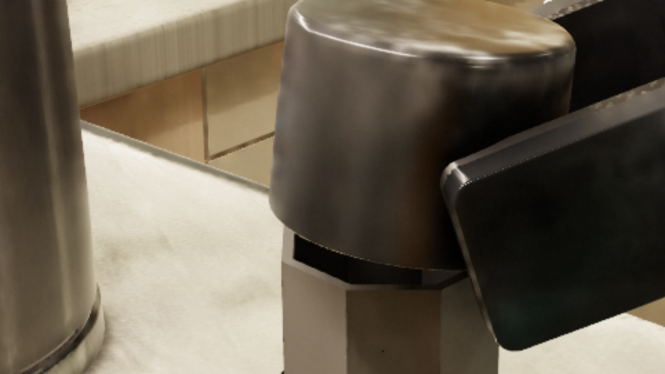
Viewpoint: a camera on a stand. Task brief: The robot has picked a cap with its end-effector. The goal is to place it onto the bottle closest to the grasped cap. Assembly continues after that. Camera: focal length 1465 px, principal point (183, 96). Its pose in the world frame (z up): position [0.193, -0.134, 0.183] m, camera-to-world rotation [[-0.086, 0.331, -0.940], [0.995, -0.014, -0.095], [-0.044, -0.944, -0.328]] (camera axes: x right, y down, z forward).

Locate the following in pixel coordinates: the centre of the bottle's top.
(389, 241)

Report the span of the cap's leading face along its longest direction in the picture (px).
285 px

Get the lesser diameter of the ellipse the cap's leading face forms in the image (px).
98 px

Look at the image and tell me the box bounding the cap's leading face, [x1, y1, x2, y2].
[267, 169, 550, 273]

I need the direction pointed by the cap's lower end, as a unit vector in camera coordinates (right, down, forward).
[-0.08, 0.95, 0.29]

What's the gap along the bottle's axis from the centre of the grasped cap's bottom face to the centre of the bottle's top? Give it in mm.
6 mm

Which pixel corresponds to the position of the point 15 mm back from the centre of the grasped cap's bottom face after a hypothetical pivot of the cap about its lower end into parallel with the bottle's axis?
(408, 98)

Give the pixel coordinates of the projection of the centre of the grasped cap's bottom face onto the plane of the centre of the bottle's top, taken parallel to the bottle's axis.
(407, 264)

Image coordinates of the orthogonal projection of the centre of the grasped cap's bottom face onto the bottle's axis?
(389, 195)

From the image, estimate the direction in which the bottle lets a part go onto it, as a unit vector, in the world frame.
[0.00, 0.00, -1.00]

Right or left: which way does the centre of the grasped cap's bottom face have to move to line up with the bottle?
left

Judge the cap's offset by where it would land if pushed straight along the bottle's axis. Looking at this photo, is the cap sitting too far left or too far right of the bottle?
It's sitting too far right.

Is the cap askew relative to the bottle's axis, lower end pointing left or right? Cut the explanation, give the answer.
left

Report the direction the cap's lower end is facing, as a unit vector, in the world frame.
[0.05, -0.12, -0.99]

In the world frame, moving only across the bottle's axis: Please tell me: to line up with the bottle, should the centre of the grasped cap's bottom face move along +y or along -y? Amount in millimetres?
-y, 2 mm

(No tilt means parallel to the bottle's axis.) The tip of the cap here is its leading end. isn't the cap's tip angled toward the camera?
yes

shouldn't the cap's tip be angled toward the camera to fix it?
no

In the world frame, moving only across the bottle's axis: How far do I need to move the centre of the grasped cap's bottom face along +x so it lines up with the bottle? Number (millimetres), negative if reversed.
-6

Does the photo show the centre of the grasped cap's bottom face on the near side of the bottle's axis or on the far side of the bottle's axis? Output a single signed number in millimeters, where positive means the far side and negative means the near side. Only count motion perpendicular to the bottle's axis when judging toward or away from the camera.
-6

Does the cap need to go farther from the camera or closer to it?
Farther from the camera, by 6 mm.
